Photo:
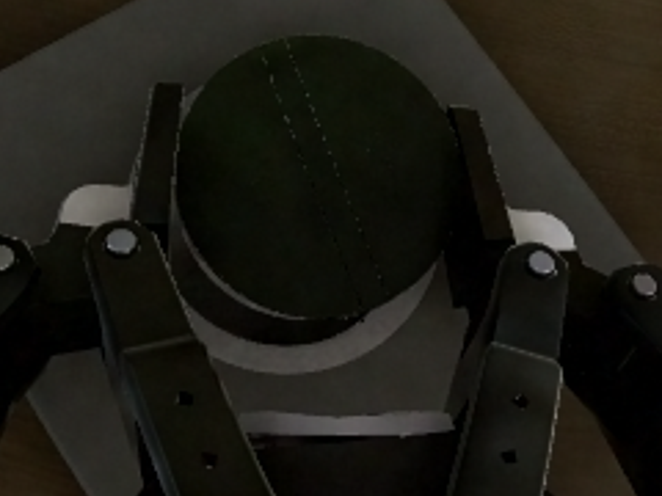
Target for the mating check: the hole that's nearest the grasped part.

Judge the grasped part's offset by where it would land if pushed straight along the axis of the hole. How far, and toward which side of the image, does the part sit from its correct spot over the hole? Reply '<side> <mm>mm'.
right 4.1mm

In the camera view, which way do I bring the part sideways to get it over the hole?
To the left

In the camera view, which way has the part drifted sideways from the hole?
To the right

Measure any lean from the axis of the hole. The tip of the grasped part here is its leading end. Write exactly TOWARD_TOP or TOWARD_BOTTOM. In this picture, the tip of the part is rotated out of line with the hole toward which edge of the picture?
TOWARD_TOP

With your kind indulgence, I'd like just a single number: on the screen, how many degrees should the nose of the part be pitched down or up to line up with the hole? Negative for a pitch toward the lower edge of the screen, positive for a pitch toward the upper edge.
-4°

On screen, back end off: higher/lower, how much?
Lower, 4°

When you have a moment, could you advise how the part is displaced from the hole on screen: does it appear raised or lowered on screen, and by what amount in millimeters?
Raised, 4.3 mm

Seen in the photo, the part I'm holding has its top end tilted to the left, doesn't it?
No

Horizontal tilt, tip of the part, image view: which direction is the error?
Left
